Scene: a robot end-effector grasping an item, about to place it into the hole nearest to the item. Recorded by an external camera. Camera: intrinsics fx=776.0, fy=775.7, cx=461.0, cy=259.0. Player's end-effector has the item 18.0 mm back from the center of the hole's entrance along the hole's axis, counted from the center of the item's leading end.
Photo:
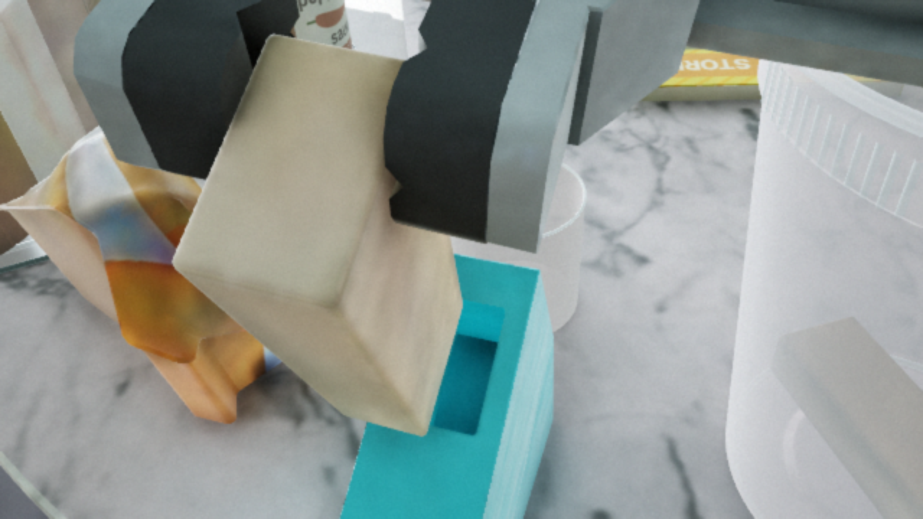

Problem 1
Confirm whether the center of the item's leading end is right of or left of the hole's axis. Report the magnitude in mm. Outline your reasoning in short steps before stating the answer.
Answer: Leading end at (404, 358), hole at (451, 362)
Gap along the axis ≈ 18.0 mm
Pushed straight in, it lands at (424, 376)
Its miss has a component of 26.7 px left
Scale that way ≈ 4.93 px/mm
Offset = 26.7 / 4.93 = 5.4 mm
So: 5.4 mm left

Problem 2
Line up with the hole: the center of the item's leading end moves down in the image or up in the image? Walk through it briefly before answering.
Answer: Leading end at (404, 358), hole at (451, 362)
Gap along the axis ≈ 18.0 mm
Pushed straight in, it lands at (424, 376)
Its miss has a component of 14.1 px down in the image
Scale that way ≈ 4.97 px/mm
Offset = 14.1 / 4.97 = 2.8 mm
So: up

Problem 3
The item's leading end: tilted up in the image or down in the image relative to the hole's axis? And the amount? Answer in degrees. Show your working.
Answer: Leading end at (404, 358)
50 mm back along its center line: (350, 255)
If it were straight, that would be at (308, 268)
The difference has a component of 12.4 px up in the image
At about 8.04 px/mm, that's 12.4 / 8.04 = 1.5 mm
Its tail end leans asin(1.5 / 50) = 2° that way, so its leading end points down in the image
So: 2° down

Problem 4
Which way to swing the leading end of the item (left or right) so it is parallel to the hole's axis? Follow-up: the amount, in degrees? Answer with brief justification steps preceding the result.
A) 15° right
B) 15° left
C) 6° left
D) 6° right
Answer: Leading end at (404, 358)
50 mm back along its center line: (350, 255)
If it were straight, that would be at (308, 268)
The difference has a component of 40.5 px right
At about 8.19 px/mm, that's 40.5 / 8.19 = 4.9 mm
Its tail end leans asin(4.9 / 50) = 6° that way, so its leading end points left
So: D

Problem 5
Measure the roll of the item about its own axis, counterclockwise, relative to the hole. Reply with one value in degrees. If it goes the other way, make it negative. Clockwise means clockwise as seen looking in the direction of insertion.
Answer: -1

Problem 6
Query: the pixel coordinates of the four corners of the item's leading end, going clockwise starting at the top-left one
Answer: (383, 283), (464, 303), (426, 438), (341, 415)

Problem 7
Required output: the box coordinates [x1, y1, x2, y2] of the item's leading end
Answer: [341, 283, 464, 438]

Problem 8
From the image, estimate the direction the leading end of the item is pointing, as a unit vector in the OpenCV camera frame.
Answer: [0.06, 0.36, 0.93]

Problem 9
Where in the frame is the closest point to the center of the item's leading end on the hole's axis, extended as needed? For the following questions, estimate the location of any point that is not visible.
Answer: (434, 341)
